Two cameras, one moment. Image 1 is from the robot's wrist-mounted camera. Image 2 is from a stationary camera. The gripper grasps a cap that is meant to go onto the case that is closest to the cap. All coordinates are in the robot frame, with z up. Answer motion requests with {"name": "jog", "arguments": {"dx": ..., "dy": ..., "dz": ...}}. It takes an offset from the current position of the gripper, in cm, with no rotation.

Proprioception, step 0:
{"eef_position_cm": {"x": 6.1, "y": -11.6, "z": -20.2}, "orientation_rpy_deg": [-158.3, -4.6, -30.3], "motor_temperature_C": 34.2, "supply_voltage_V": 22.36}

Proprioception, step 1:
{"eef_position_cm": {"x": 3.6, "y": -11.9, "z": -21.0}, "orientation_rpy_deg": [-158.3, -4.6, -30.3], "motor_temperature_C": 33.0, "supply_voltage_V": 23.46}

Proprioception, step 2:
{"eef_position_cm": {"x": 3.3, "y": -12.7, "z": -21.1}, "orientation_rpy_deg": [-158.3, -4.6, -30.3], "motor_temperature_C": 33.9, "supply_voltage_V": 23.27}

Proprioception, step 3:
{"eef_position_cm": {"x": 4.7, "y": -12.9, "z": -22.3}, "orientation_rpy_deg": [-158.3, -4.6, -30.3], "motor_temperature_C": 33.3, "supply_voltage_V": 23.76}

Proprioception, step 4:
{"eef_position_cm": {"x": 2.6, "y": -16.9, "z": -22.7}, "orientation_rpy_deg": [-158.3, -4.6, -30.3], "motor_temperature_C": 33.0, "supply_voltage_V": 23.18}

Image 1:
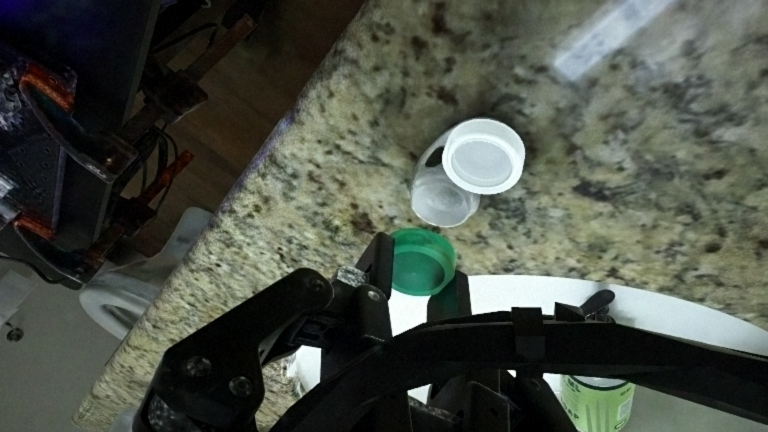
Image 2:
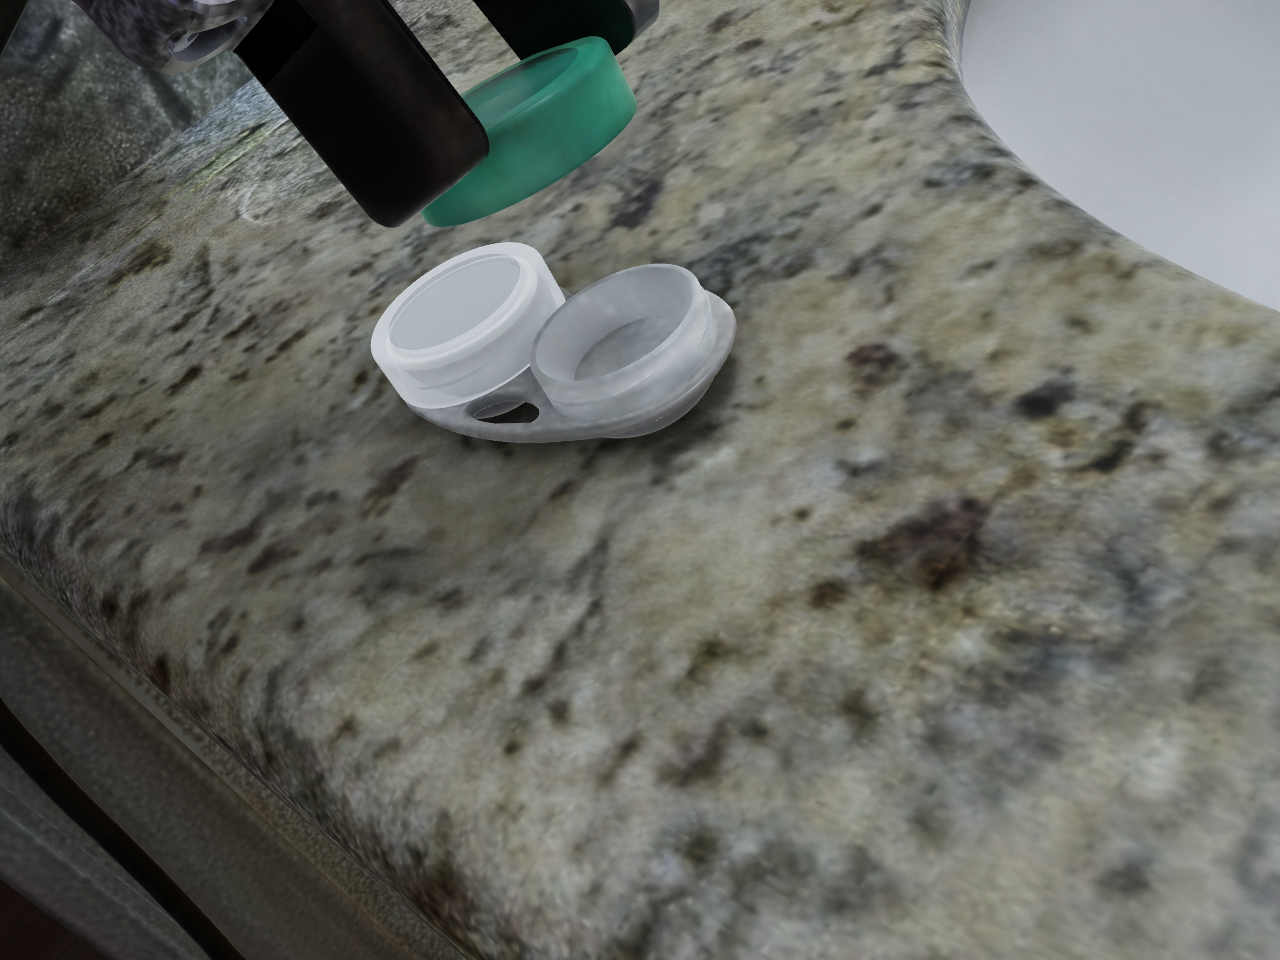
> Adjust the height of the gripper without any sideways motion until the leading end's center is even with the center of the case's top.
{"name": "jog", "arguments": {"dx": 0.0, "dy": 0.0, "dz": -2.8}}
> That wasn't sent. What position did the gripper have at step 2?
{"x": 3.3, "y": -12.7, "z": -21.1}
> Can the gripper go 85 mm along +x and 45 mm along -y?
{"name": "jog", "arguments": {"dx": 8.5, "dy": -4.5, "dz": 0.0}}
